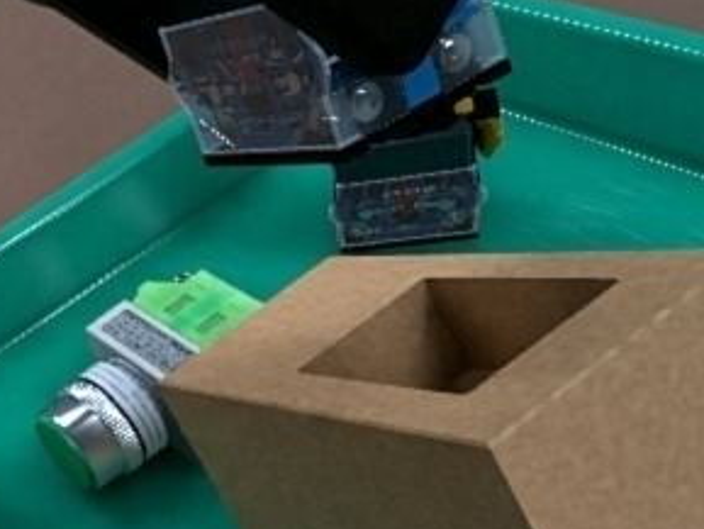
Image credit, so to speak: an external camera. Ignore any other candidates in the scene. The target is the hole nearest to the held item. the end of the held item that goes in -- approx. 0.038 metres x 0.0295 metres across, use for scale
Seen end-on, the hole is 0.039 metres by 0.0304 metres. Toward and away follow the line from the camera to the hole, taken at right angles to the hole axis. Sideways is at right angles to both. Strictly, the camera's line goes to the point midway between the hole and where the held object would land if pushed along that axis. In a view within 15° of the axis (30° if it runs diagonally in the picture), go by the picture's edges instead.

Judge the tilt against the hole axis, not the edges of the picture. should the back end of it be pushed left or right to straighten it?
left
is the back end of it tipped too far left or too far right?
right
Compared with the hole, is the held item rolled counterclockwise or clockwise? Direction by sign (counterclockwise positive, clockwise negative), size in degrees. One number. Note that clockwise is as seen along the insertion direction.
-1
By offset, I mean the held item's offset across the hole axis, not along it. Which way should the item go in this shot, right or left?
It should go left.
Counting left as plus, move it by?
1.3 mm
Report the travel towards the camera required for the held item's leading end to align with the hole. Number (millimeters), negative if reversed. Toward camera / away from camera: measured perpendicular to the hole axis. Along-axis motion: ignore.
+0.9
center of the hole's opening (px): (442, 329)
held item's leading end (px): (346, 124)
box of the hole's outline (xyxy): [294, 277, 623, 396]
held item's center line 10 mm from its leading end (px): (326, 64)
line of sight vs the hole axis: 66°
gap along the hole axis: 38.1 mm
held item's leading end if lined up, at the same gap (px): (338, 129)
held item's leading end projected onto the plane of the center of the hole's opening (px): (450, 324)
